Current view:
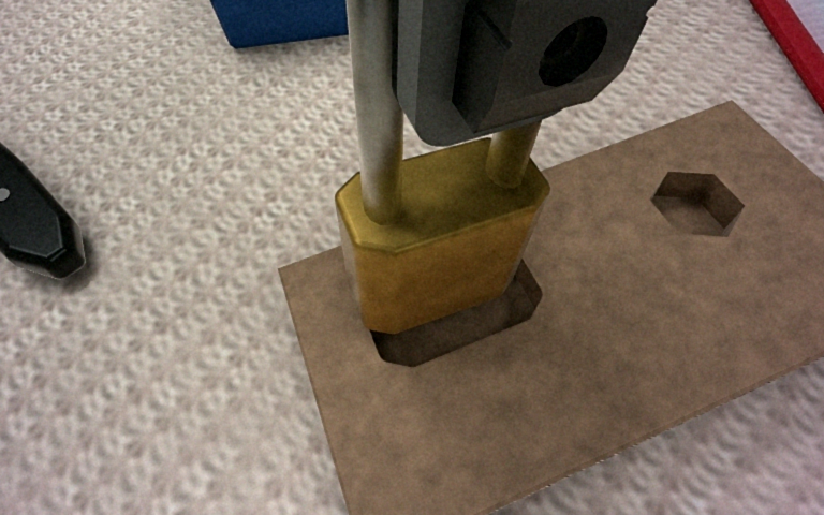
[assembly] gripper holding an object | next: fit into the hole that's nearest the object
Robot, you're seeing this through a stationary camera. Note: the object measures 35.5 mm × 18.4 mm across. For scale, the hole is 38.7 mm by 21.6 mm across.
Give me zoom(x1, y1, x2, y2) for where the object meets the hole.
zoom(270, 70, 660, 460)
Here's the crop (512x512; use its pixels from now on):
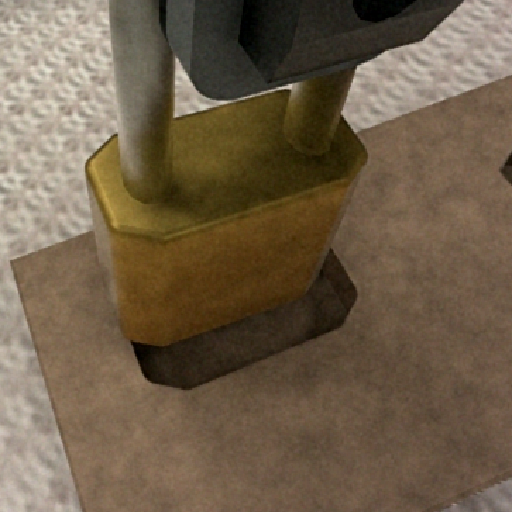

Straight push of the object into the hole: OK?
No. Tilt the object's top 6.2° to the left, pivoting on its bottom. Move the object 4.3 mm to the right and 3.7 mm toward the viewer. Then guide it straight in.

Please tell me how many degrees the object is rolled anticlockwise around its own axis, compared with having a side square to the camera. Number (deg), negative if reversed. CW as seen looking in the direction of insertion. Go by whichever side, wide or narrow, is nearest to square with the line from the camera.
30.0

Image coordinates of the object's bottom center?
[211, 277]

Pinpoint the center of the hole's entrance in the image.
[238, 302]

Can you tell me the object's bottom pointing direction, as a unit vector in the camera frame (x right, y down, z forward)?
[-0.03, 0.53, 0.85]

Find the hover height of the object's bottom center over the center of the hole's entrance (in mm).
2.6

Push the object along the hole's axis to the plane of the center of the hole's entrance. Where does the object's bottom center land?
[212, 284]
